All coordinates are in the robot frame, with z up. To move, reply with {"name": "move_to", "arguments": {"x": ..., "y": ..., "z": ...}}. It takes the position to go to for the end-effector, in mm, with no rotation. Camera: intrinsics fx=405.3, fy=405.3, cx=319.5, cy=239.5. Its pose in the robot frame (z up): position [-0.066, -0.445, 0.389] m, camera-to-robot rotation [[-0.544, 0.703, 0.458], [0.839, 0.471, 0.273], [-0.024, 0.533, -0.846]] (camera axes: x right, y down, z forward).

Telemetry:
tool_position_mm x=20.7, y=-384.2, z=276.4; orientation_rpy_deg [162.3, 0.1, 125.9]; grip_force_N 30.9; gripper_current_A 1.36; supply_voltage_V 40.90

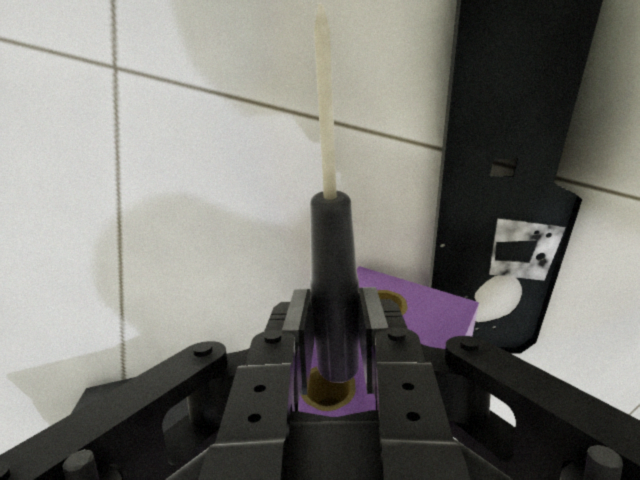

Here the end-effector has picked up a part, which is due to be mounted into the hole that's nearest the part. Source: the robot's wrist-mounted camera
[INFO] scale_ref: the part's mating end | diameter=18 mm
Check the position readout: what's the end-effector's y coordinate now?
-384.2
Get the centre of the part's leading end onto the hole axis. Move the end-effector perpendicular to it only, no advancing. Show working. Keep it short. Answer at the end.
Now at x=20.7, y=-384.2, z=276.4
Move by x=3.1, y=-4.2, z=-2.5
x: 20.7 + 3.1 = 23.8
y: -384.2 - 4.2 = -388.4
z: 276.4 - 2.5 = 273.9
Answer: {"name": "move_to", "arguments": {"x": 23.8, "y": -388.4, "z": 273.9}}
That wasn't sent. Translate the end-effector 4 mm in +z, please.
{"name": "move_to", "arguments": {"x": 20.7, "y": -384.2, "z": 280.4}}
